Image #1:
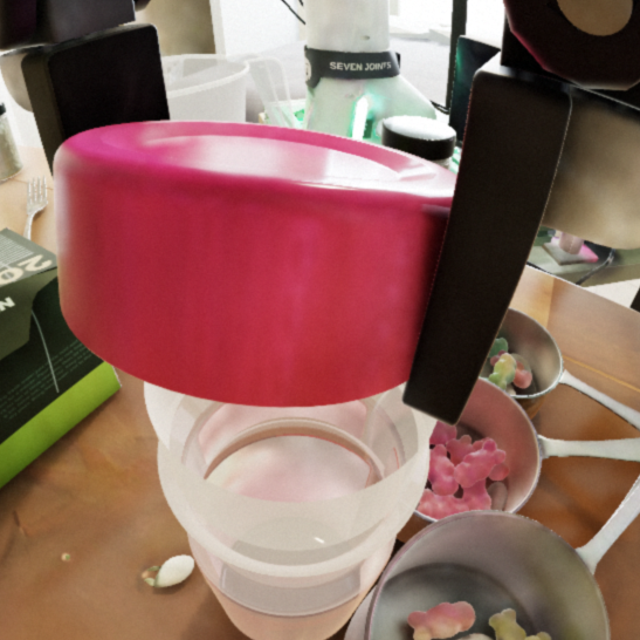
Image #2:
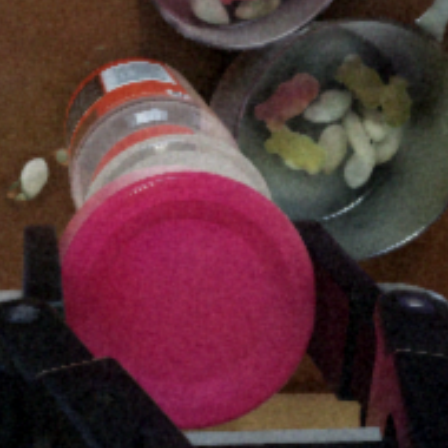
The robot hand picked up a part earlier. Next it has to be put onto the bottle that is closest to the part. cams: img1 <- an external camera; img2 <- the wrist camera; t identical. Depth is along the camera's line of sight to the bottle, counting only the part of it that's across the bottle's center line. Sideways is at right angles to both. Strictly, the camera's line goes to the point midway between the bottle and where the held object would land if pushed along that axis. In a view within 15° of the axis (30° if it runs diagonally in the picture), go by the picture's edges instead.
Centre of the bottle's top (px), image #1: [293, 430]
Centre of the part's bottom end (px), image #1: [253, 284]
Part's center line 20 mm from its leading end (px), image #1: [269, 141]
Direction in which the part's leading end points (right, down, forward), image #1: [-0.08, 0.84, 0.53]
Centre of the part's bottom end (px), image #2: [170, 283]
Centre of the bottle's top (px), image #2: [179, 233]
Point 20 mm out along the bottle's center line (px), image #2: [193, 268]
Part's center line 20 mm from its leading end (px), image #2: [188, 303]
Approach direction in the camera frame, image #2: [-0.01, -0.33, 0.94]
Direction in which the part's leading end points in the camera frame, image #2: [-0.02, -0.05, 1.00]
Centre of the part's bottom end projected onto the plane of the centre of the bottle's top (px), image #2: [152, 230]
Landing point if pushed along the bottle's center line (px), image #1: [264, 410]

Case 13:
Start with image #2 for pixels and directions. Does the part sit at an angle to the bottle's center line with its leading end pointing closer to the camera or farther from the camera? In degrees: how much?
Farther, 15°

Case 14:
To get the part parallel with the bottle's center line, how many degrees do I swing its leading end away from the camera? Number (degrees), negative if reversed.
-15

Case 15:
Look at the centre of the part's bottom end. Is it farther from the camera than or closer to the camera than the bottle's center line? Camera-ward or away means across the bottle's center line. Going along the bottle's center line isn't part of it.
Closer

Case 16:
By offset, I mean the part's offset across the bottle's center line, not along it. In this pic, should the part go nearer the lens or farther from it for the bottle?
Farther

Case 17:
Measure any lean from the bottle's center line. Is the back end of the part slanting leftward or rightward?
It slants rightward.

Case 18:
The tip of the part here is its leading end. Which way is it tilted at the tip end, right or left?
left
